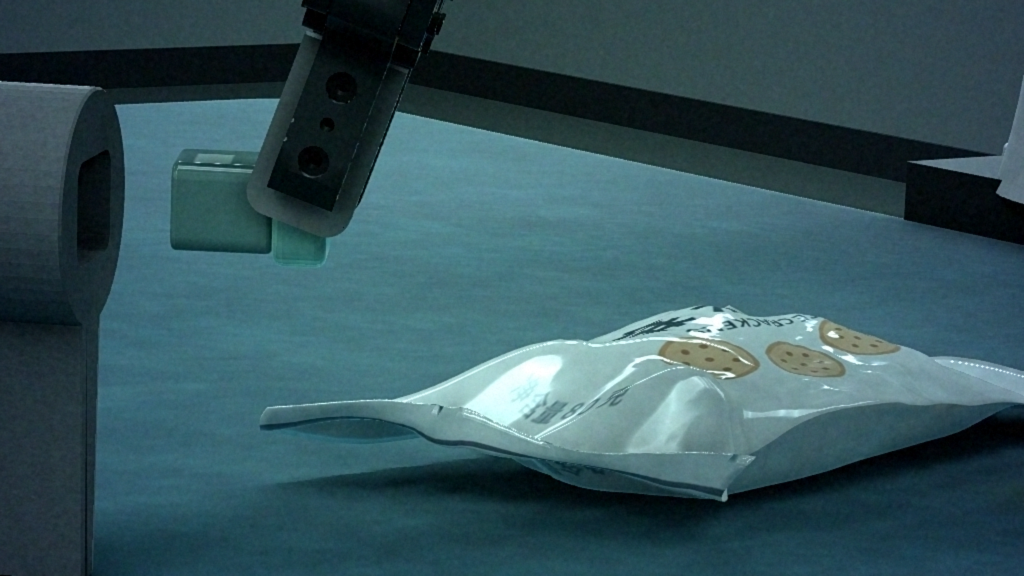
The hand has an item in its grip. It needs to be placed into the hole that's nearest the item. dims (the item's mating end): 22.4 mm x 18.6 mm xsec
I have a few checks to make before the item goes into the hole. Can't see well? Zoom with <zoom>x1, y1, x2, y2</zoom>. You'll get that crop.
<zoom>20, 0, 310, 290</zoom>
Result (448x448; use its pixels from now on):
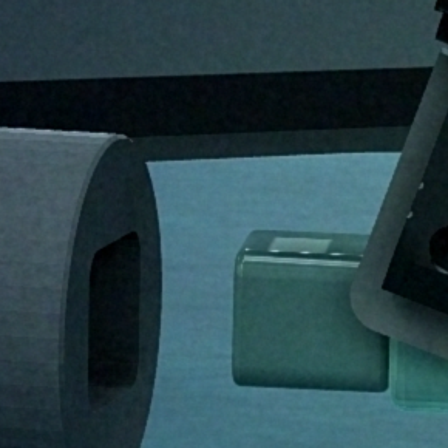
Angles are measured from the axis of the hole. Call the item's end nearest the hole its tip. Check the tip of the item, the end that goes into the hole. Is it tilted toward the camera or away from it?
Toward the camera
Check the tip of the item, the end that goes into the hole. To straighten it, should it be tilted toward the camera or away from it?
Away from it
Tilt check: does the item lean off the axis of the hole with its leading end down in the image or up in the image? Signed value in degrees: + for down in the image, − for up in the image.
1
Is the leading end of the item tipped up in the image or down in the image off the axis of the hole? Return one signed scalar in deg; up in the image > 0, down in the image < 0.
-1
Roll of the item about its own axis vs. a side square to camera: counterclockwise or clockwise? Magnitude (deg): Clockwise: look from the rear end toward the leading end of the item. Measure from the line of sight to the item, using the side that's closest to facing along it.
10° counterclockwise
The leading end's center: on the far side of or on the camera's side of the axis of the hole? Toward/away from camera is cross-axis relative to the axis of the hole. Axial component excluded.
Far side
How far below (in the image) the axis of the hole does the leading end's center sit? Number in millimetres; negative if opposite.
-3
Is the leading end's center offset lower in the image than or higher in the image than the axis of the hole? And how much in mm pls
3 mm higher
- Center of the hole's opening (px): [114, 320]
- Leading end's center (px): [240, 306]
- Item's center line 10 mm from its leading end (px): [315, 310]
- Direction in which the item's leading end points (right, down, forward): [-1.00, -0.05, 0.01]
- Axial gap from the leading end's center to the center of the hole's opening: 17 mm
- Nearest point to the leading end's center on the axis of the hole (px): [236, 328]
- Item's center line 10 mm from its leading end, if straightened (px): [313, 311]
